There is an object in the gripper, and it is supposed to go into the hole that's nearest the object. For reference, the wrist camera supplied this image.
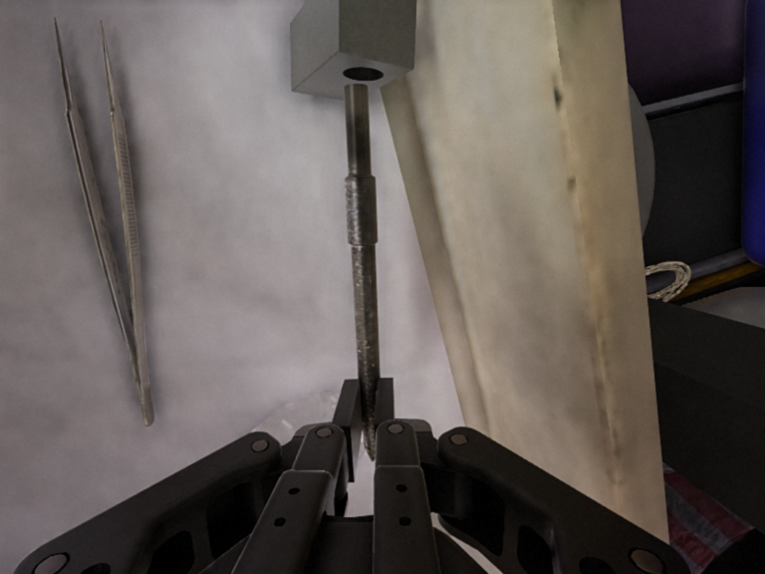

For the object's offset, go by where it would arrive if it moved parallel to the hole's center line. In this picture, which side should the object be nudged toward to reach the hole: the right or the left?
It should be nudged toward the right.

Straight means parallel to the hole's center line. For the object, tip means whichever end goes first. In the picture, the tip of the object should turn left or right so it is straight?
right

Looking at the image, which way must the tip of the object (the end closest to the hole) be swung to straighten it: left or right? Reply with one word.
right

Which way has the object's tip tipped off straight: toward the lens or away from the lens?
Toward the lens, by 2°.

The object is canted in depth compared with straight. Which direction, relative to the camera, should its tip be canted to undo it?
Away from the camera
